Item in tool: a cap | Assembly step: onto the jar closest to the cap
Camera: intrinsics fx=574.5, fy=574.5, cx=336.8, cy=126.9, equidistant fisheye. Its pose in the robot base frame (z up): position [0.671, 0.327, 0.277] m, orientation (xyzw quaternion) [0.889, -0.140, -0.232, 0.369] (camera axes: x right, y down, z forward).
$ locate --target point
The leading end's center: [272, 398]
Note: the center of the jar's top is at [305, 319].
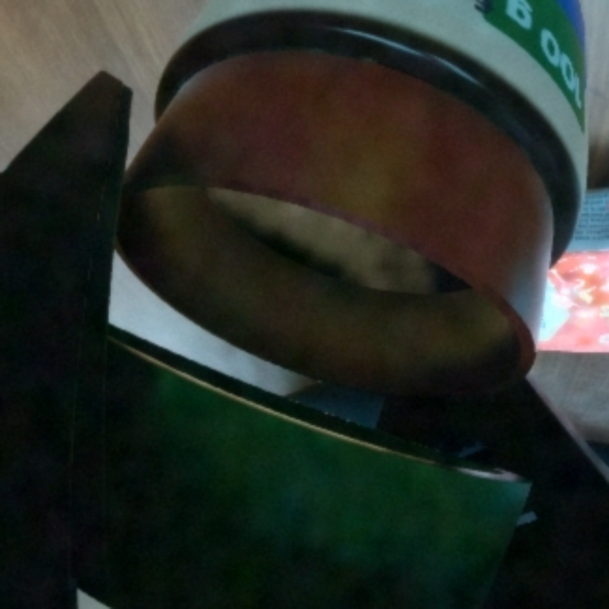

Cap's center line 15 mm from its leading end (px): [231, 501]
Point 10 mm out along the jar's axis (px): [279, 388]
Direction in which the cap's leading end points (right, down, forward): [0.34, -0.83, 0.43]
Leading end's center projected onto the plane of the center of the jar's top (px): [301, 324]
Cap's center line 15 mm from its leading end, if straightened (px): [230, 504]
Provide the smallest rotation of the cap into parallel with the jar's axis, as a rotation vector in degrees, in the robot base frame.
[-10, 8, 0]
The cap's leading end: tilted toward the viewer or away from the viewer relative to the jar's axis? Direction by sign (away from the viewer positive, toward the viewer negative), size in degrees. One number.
-13
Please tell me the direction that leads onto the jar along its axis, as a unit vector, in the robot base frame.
[0.00, 0.00, -1.00]
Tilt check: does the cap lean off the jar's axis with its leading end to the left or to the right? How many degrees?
0 degrees
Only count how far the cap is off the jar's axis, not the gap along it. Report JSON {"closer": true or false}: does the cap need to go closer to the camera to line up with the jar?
{"closer": true}
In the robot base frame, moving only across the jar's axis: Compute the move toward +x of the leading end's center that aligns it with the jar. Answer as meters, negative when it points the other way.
0.002
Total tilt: 13 degrees
